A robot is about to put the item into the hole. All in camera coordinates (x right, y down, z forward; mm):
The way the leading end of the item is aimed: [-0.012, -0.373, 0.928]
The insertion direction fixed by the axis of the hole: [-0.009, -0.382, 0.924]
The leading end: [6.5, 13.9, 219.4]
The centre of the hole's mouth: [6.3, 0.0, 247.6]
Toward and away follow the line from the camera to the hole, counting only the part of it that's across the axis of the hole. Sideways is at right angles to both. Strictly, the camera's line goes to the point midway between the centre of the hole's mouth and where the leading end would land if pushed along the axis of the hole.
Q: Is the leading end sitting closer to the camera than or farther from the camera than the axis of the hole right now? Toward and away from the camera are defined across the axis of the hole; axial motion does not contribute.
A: farther
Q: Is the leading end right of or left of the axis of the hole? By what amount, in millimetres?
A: 0.3 mm left
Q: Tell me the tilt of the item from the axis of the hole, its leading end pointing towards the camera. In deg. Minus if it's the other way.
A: -1
